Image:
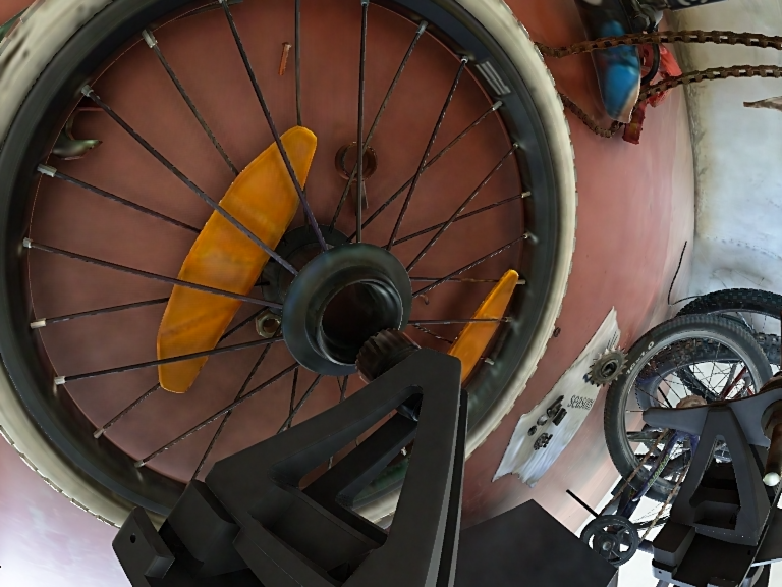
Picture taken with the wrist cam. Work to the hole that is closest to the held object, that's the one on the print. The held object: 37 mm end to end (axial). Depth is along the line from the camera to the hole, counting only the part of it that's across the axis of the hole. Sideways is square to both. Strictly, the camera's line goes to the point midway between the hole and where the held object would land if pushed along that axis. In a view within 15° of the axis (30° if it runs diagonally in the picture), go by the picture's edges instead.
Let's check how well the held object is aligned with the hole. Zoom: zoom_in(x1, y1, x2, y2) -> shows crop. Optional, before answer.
zoom_in(300, 250, 480, 430)
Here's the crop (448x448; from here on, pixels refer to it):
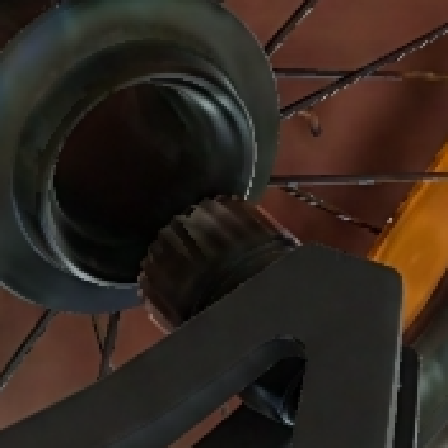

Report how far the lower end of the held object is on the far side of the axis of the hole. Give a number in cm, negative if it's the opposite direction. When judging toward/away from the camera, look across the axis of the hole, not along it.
0.93

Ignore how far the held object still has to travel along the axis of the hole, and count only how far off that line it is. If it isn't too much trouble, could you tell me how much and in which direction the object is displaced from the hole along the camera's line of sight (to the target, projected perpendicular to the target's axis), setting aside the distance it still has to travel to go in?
9.3 mm away from the camera

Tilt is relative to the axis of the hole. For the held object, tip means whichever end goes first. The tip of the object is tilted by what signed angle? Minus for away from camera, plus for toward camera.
+11.4°

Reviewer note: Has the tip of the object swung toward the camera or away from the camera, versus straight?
The tip has swung 11.4° toward the camera.

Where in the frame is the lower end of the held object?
[196, 253]

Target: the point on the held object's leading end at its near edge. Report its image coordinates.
[160, 222]

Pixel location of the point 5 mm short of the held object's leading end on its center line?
[215, 272]

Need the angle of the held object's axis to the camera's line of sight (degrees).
53.2

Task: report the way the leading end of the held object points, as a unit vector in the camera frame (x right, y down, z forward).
[-0.60, -0.45, 0.66]

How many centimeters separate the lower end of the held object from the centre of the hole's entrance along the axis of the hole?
0.81 cm

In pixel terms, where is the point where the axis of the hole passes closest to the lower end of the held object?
[177, 204]

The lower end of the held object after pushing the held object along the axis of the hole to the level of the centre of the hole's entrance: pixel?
[172, 230]

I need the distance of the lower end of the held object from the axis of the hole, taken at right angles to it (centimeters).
0.99
